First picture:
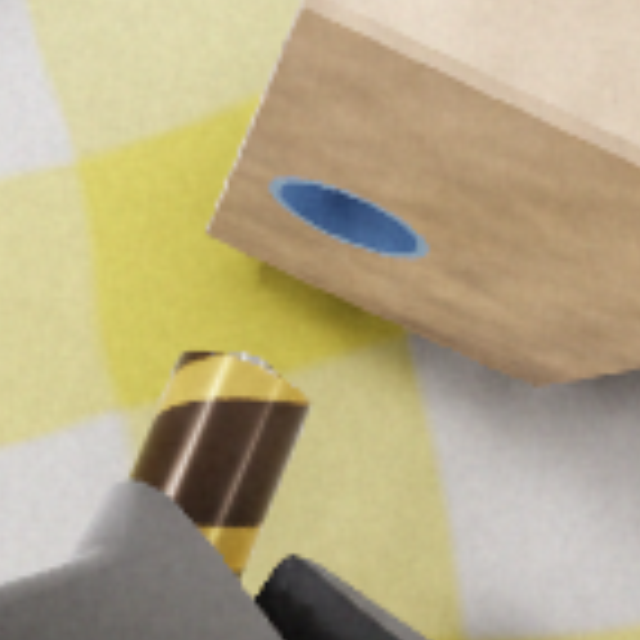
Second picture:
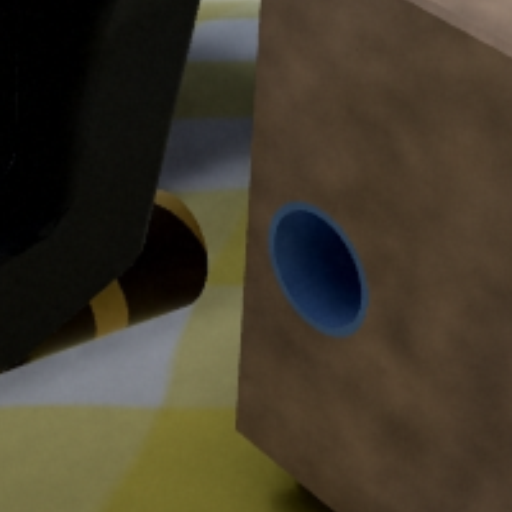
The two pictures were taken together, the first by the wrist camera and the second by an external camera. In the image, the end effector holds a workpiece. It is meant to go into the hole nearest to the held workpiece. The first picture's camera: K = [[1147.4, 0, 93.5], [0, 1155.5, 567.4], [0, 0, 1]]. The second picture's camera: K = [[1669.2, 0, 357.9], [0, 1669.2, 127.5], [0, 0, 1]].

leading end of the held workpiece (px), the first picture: (252, 363)
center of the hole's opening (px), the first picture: (347, 219)
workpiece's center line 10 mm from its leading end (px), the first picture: (200, 489)
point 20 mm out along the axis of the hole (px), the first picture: (240, 452)
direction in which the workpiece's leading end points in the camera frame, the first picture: [0.38, -0.92, 0.08]
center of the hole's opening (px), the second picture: (316, 269)
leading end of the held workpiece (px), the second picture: (180, 244)
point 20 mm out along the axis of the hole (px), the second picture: (146, 357)
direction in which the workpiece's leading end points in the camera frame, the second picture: [0.67, -0.19, 0.72]
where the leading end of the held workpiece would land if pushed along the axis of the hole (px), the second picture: (302, 187)
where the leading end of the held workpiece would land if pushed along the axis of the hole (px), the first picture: (336, 180)

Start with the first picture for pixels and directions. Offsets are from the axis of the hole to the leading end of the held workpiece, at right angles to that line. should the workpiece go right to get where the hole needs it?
yes

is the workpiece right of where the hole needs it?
no

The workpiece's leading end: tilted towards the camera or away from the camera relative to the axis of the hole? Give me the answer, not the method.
away

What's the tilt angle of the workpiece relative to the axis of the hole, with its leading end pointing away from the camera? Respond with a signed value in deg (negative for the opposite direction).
+9

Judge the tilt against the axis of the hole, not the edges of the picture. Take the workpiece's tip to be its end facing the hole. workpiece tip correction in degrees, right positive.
2

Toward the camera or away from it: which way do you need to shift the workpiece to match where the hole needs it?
Away

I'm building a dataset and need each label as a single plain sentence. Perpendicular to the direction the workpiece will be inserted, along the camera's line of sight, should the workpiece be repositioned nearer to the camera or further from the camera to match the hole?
It should be repositioned further from the camera.
